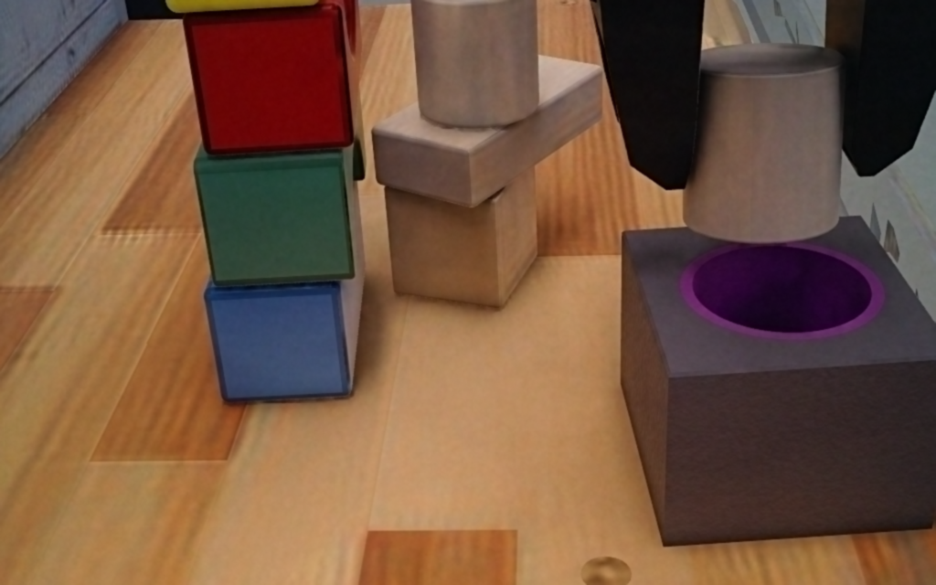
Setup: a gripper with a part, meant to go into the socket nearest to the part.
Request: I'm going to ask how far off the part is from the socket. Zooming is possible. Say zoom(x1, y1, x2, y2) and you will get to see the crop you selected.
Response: zoom(516, 0, 936, 420)
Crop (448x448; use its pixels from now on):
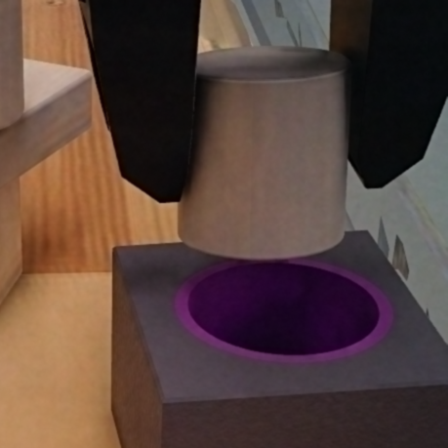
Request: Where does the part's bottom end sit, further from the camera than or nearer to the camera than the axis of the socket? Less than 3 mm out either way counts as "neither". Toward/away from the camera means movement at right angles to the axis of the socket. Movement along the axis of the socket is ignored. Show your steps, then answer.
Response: Leading end at (259, 234), socket at (282, 306)
Gap along the axis ≈ 10.8 mm
Pushed straight in, it lands at (256, 288)
Its miss has a component of 15.8 px further from the camera
Scale that way ≈ 2.75 px/mm
Offset = 15.8 / 2.75 = 5.7 mm
Final answer: Further
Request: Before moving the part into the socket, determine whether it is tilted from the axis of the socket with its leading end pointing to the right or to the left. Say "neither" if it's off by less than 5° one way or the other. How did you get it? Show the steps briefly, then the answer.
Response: Leading end at (259, 234)
30 mm back along its center line: (263, 63)
If it were straight, that would be at (270, 70)
The difference has a component of 7.9 px to the left
At about 6.2 px/mm, that's 7.9 / 6.2 = 1.3 mm
Its upper end leans asin(1.3 / 30) = 2° that way, so its leading end points to the right
Final answer: neither
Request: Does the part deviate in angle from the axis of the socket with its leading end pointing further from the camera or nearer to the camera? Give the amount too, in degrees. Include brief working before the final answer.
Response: Leading end at (259, 234)
30 mm back along its center line: (263, 63)
If it were straight, that would be at (270, 70)
The difference has a component of 8.8 px further from the camera
At about 2.09 px/mm, that's 8.8 / 2.09 = 4.2 mm
Its upper end leans asin(4.2 / 30) = 8° that way, so its leading end points nearer to the camera
Final answer: 8° nearer
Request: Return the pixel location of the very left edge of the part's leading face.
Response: (177, 233)
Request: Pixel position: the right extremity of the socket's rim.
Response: (379, 312)
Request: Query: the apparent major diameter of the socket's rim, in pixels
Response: 192
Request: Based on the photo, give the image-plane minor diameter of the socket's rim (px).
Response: 91
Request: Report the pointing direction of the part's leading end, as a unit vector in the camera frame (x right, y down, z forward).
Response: [0.06, 0.93, 0.36]
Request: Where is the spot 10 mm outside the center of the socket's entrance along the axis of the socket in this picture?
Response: (286, 255)
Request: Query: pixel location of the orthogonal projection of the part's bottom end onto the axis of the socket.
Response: (286, 251)
